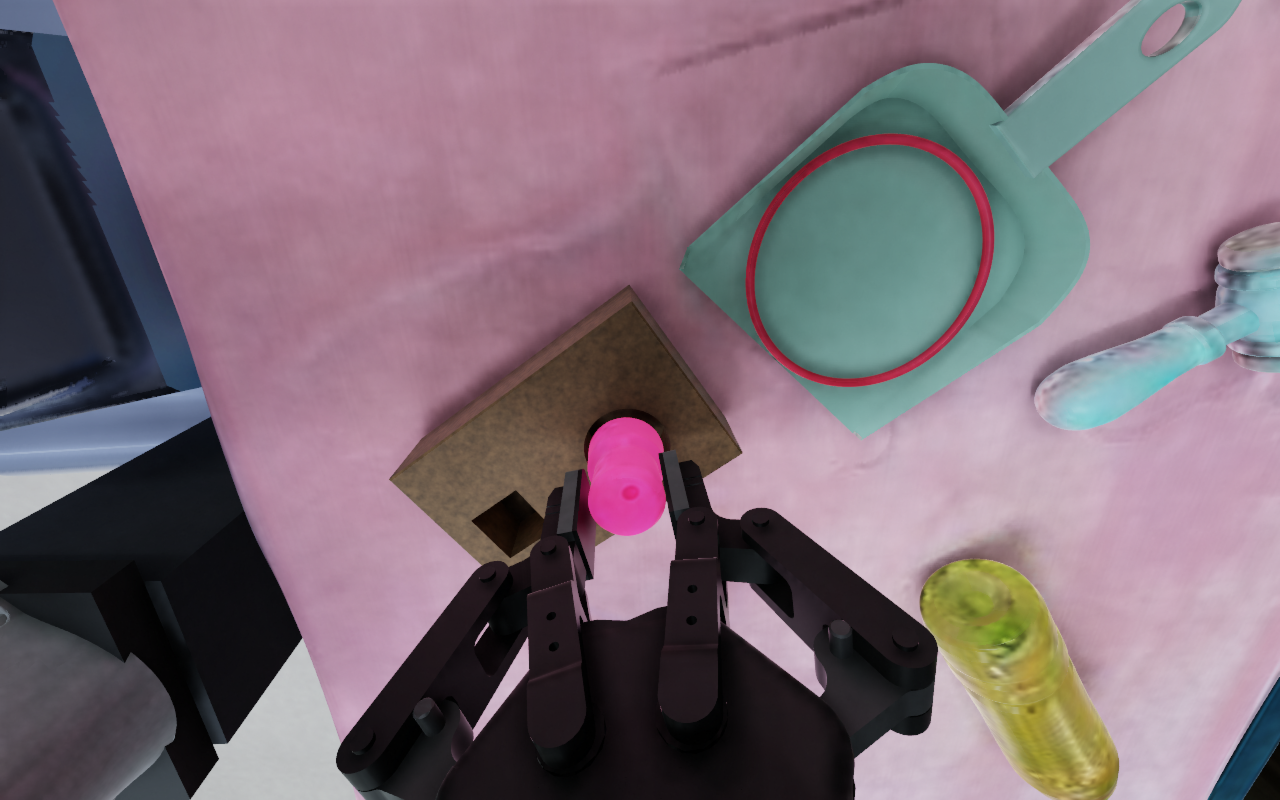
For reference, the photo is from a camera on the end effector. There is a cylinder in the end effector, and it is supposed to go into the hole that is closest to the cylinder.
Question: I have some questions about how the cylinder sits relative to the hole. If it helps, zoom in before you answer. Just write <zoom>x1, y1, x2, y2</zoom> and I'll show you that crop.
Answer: <zoom>550, 370, 730, 550</zoom>
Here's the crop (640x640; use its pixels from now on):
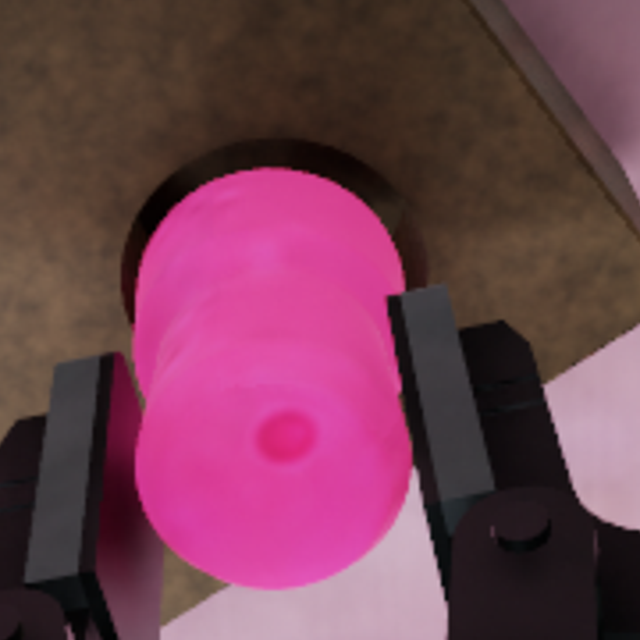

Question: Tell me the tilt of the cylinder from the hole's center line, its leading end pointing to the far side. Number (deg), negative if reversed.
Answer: 3

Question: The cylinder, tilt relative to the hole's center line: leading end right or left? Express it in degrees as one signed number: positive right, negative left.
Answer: 1

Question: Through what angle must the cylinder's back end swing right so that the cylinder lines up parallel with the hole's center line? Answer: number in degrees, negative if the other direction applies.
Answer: 1
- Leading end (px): [270, 285]
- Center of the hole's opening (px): [275, 279]
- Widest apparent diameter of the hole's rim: 308 px
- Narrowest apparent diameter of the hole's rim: 274 px
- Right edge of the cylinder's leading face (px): [400, 280]
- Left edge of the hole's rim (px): [120, 287]
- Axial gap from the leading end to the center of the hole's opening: 2 mm
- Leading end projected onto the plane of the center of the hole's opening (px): [270, 279]
